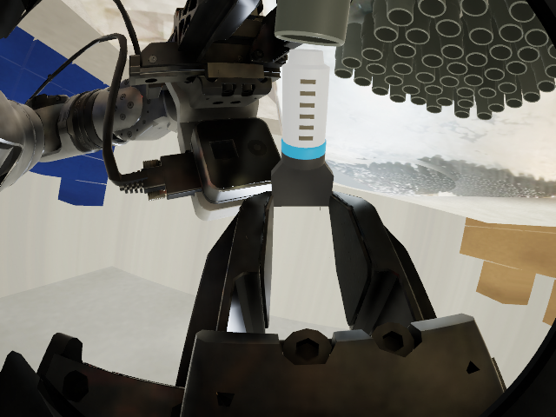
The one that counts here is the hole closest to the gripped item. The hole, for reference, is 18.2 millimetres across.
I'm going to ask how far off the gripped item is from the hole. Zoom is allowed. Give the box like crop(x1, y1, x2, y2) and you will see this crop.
crop(150, 0, 390, 240)
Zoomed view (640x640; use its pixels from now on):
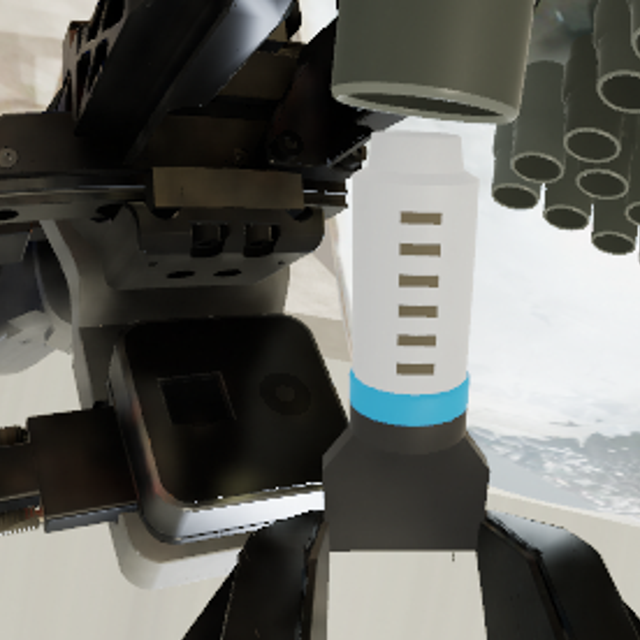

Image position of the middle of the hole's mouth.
(424, 107)

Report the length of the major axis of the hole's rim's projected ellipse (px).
167

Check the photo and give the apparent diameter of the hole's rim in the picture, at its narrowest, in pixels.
19

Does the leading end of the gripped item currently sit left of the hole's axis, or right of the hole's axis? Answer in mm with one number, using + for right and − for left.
0

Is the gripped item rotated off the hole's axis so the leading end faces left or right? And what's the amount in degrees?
5 degrees left

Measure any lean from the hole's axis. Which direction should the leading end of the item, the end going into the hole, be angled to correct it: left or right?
right

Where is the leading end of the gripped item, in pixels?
(416, 134)

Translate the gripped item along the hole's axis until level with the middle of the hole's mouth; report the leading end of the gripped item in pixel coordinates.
(419, 107)

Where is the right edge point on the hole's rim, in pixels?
(506, 120)

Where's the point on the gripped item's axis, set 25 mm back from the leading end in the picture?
(411, 333)

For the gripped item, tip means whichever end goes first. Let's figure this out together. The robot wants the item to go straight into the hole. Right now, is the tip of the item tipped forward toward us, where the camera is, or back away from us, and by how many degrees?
Forward toward us, 10 degrees.

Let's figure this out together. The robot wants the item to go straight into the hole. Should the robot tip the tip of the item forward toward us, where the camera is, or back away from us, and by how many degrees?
Back away from us, 10 degrees.

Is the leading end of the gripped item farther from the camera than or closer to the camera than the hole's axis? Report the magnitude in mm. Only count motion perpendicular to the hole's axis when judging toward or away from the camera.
0 mm

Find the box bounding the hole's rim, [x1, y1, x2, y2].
[341, 93, 507, 122]

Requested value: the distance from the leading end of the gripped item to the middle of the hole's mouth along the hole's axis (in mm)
3

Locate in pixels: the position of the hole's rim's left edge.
(341, 99)

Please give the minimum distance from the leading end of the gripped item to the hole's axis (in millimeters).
0
